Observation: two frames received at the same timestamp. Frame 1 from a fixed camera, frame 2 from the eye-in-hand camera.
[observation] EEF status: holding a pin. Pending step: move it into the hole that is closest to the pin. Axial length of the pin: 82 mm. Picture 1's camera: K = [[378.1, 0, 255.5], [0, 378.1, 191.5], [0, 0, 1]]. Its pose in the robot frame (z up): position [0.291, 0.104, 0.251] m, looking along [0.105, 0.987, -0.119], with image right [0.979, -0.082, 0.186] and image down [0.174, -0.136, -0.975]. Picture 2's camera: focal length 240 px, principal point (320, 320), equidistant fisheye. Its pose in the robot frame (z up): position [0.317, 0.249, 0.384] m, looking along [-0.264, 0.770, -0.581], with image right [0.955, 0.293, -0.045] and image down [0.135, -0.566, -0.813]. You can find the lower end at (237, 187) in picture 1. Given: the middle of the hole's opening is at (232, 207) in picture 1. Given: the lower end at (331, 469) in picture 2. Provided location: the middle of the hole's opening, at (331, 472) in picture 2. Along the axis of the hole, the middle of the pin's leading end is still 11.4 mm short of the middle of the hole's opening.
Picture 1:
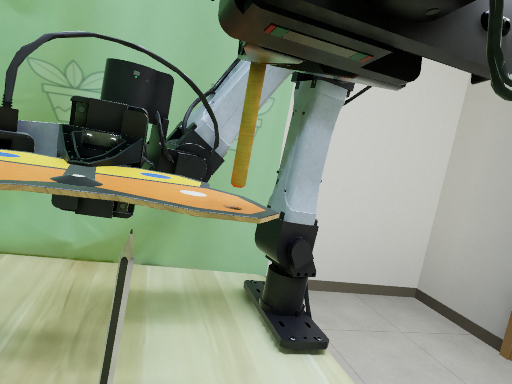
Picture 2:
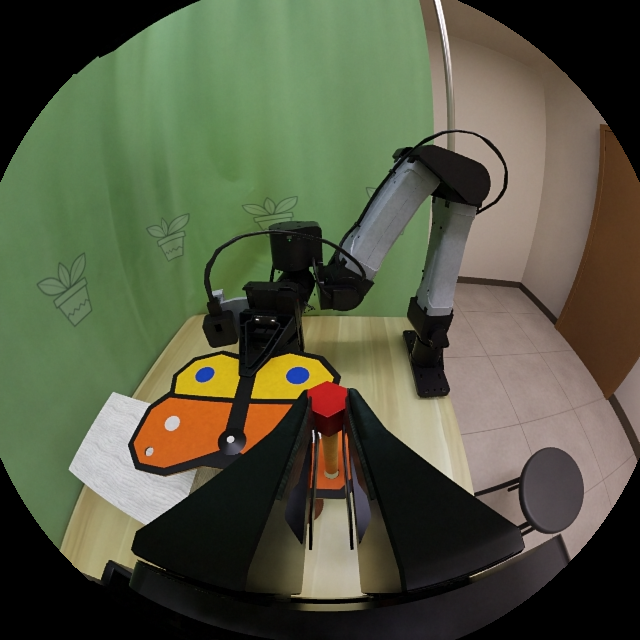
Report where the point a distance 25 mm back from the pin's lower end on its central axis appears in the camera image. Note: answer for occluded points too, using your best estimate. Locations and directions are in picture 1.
(245, 139)

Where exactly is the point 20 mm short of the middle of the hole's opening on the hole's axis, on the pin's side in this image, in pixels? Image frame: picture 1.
(239, 170)

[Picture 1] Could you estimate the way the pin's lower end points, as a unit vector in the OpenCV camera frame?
[-0.17, 0.98, 0.12]

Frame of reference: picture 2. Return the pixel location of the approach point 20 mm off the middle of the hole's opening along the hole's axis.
(331, 462)

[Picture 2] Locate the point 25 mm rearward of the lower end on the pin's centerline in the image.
(330, 455)

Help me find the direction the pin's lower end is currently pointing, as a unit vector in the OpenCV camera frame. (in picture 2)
[0.06, 0.81, 0.58]

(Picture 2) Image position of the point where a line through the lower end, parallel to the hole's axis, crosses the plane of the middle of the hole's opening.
(331, 474)

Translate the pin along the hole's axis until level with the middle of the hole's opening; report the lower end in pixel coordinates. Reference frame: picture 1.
(233, 208)

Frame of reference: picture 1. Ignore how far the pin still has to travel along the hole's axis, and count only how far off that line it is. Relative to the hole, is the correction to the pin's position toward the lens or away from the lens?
Away from the lens
